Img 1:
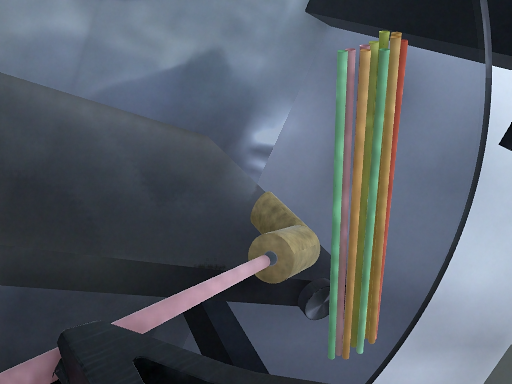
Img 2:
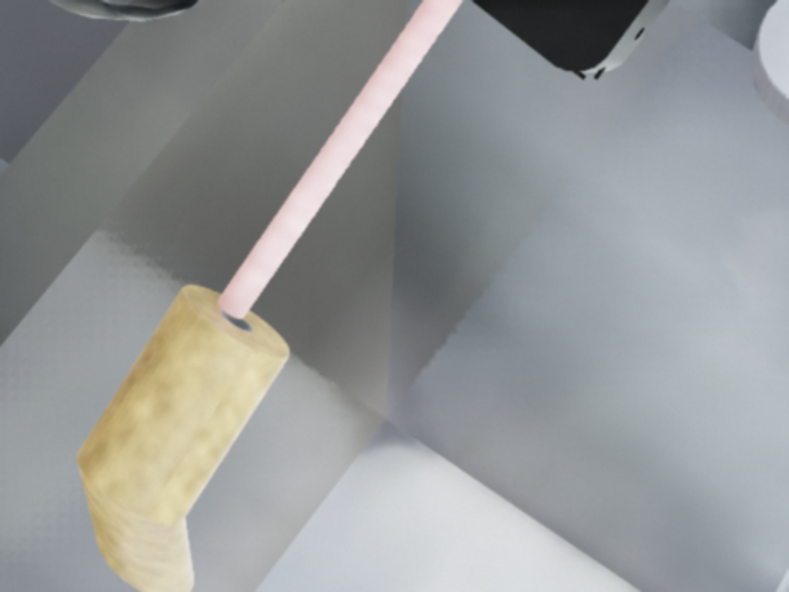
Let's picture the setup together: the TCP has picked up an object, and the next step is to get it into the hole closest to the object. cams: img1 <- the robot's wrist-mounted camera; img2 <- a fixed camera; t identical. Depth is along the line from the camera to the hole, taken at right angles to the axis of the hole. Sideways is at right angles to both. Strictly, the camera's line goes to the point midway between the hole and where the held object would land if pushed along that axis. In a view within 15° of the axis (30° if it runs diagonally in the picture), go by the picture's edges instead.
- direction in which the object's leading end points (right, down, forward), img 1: [0.35, -0.02, 0.94]
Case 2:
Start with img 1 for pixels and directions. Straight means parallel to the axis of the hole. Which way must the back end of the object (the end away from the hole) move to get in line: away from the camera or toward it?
Away from the camera
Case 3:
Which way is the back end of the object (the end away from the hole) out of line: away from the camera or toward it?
Toward it
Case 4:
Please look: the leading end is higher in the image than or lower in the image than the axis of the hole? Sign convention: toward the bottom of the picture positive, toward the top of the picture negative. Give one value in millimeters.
+0.3
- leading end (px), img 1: x=264, y=261
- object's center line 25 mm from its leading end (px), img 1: x=244, y=270
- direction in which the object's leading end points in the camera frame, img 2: [-0.55, 0.77, 0.31]
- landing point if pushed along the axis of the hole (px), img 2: x=228, y=312
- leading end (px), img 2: x=230, y=309
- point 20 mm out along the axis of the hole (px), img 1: x=251, y=265
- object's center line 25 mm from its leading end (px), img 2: x=301, y=206
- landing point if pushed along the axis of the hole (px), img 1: x=264, y=261
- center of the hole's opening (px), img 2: x=236, y=320
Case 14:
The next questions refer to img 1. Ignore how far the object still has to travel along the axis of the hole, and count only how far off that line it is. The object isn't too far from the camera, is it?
Yes, it is.
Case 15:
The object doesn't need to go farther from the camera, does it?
No, it doesn't.
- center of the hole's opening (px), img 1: x=270, y=258
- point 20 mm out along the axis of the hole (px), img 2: x=291, y=234
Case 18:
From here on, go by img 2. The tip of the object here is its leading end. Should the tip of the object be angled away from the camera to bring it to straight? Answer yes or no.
no
